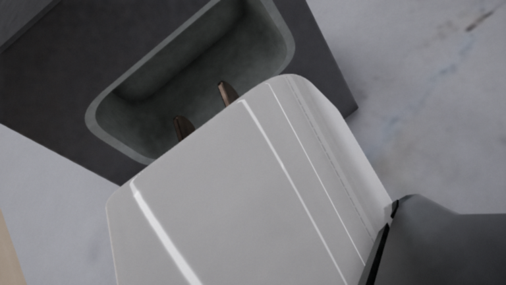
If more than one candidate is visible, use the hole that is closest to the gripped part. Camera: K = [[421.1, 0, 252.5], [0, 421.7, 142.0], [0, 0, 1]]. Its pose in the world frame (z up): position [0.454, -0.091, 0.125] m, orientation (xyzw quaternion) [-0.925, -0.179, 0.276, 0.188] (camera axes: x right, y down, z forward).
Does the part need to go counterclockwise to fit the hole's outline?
No
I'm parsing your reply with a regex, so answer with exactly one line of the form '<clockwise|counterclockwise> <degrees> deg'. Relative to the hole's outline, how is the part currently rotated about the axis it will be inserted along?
counterclockwise 8 deg
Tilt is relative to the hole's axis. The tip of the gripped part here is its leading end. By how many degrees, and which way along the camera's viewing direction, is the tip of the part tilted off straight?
6° toward the camera
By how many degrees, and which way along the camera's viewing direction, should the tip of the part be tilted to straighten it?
6° away from the camera
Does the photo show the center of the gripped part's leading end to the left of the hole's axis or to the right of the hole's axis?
left
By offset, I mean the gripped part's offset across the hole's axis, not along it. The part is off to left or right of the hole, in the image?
Left
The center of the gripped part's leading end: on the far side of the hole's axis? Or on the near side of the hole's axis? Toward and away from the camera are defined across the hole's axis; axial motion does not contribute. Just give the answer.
near side
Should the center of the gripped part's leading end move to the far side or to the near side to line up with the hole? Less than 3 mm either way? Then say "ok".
far side
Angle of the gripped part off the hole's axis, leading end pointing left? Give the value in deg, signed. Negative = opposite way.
-9
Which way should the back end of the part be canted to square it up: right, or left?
It should be canted right.
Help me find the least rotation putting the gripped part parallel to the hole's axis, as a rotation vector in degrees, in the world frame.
[-2, -3, 10]
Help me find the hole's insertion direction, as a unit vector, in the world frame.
[-0.85, 0.53, 0.00]
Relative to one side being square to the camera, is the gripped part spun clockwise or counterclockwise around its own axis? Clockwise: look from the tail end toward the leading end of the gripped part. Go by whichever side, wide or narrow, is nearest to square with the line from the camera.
counterclockwise
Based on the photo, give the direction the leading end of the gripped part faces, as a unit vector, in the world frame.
[-0.74, 0.67, 0.07]
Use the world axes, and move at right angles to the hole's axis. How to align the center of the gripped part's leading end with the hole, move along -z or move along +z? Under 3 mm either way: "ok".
-z
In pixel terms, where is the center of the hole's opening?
(197, 84)
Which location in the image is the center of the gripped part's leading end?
(203, 101)
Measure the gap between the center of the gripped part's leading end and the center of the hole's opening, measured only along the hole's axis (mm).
13.9 mm
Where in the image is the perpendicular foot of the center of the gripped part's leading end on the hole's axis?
(218, 117)
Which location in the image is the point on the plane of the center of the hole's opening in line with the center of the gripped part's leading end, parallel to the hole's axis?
(182, 67)
